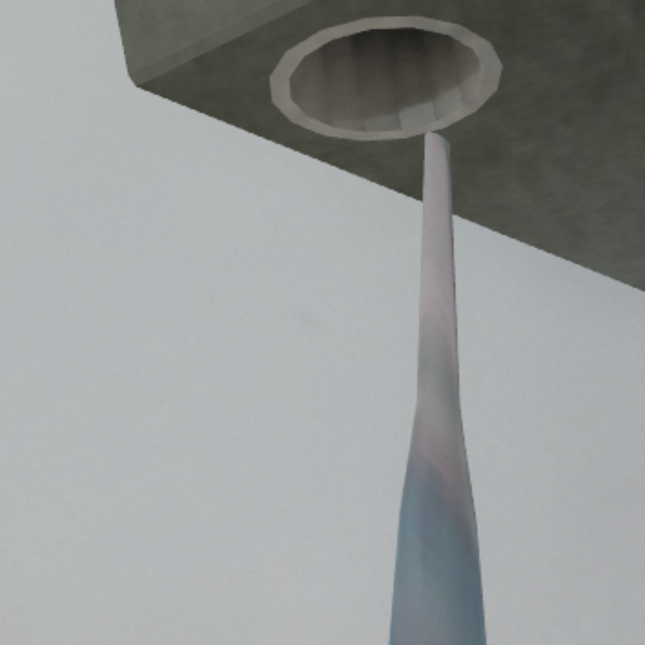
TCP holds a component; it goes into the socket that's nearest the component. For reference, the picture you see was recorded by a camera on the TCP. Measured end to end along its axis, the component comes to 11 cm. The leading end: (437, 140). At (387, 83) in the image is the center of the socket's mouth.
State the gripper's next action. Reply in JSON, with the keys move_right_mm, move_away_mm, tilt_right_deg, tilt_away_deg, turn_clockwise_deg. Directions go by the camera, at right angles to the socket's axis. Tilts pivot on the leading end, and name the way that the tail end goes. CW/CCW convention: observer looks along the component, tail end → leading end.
{"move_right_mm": -2.3, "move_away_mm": 1.4, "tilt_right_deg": 10, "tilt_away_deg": 1, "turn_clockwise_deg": 0}
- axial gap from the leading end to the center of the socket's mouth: 4.2 mm
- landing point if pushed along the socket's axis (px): (424, 65)
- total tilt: 10.4 degrees
